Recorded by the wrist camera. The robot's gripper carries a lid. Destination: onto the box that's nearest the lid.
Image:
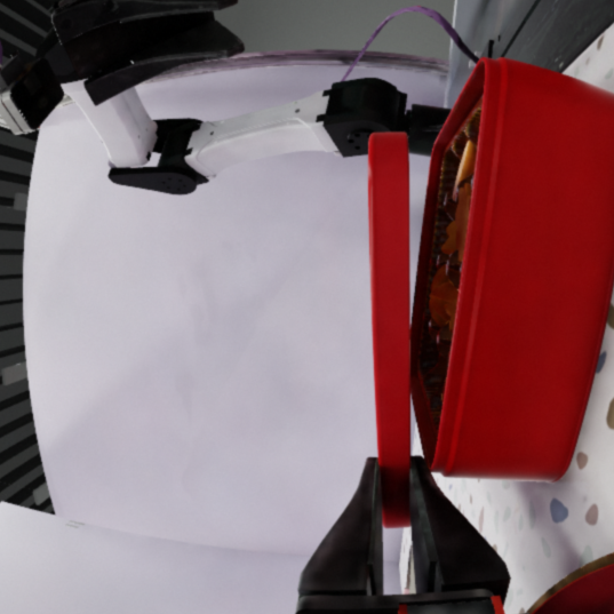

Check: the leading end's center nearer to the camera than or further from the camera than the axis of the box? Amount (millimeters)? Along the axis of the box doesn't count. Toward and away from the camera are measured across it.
Hard to tell from this view: probably between 1.0 mm further and 20.0 mm further. I'd look again from closer, or from another side.
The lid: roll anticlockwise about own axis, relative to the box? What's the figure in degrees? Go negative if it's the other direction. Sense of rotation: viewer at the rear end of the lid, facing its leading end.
-5
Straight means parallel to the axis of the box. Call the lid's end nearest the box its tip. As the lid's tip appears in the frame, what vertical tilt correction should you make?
Tip tilted down
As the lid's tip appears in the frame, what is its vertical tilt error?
Tip tilted up
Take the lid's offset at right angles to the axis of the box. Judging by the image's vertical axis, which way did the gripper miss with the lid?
Down
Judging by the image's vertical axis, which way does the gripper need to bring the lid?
Up
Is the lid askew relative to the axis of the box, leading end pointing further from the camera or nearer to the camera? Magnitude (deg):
Nearer, 1 degree
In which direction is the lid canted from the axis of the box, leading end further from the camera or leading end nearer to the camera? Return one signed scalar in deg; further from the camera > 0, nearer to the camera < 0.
-1
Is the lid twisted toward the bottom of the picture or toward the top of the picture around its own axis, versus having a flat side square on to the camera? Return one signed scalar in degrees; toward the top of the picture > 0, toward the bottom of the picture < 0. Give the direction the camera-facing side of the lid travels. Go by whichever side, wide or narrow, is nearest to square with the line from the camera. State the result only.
-14
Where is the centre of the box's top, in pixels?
(432, 261)
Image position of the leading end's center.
(402, 314)
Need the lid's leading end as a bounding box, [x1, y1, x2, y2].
[397, 119, 412, 548]
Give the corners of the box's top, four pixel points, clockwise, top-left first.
(490, 40), (430, 490), (405, 369), (432, 147)
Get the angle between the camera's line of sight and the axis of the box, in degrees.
83 degrees
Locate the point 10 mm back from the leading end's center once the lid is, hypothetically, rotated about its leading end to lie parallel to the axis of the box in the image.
(385, 312)
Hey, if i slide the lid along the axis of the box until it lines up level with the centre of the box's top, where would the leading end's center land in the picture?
(424, 316)
